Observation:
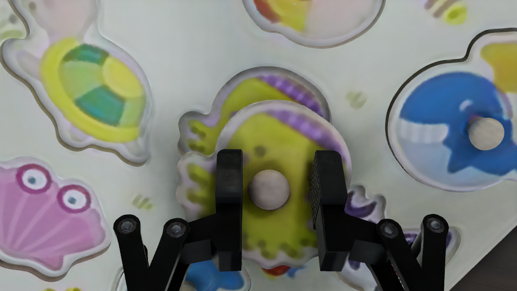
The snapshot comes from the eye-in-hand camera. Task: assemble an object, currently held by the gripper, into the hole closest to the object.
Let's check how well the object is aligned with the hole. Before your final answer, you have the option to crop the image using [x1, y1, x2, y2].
[120, 0, 410, 290]
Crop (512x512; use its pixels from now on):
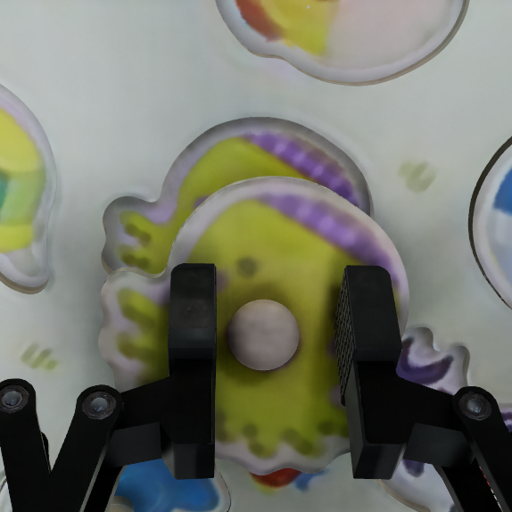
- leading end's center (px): [257, 332]
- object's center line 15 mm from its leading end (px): [263, 357]
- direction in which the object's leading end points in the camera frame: [-0.05, -0.20, 0.98]
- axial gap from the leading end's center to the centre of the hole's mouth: 29 mm
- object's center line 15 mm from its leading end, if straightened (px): [267, 374]
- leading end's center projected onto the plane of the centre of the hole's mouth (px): [243, 267]
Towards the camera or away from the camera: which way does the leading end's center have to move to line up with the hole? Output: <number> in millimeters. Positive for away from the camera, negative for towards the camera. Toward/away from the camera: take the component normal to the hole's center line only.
-3
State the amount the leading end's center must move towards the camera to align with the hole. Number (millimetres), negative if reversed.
3
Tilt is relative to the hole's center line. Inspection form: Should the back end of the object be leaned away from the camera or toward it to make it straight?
The back end should be leaned 14° away from the camera.
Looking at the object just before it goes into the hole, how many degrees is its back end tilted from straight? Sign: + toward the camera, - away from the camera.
+14°
